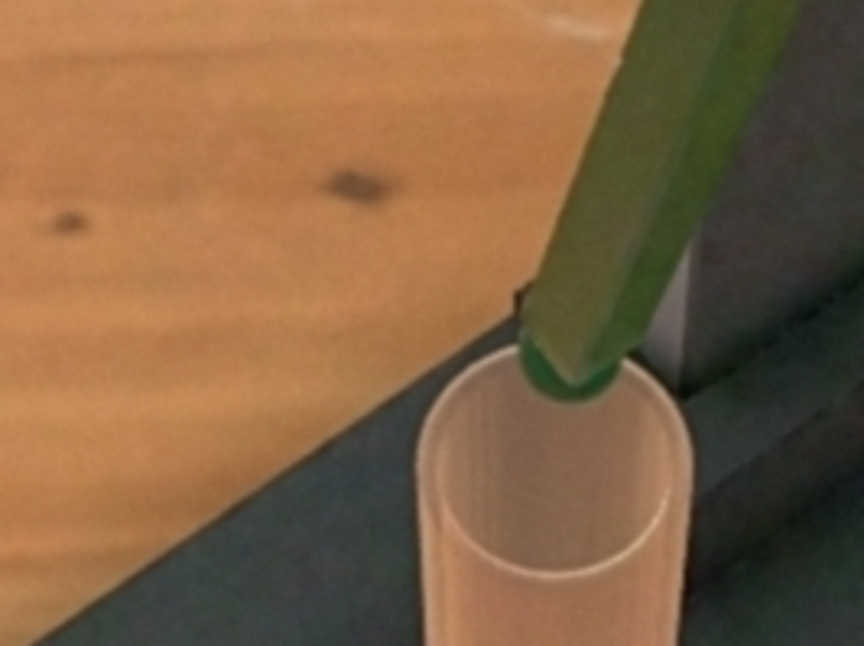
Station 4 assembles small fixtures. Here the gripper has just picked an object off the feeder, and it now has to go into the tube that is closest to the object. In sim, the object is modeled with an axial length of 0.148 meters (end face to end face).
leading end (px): [564, 366]
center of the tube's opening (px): [554, 463]
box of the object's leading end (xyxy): [515, 319, 613, 414]
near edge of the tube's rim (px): [551, 571]
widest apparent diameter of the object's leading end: 99 px
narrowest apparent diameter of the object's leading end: 93 px
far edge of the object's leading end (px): [566, 319]
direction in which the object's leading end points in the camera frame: [-0.04, 0.28, 0.96]
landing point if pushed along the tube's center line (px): [561, 471]
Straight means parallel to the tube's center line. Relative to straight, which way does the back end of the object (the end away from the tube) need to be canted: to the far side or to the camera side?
Far side
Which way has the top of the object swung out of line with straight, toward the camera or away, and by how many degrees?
Toward the camera, 7°
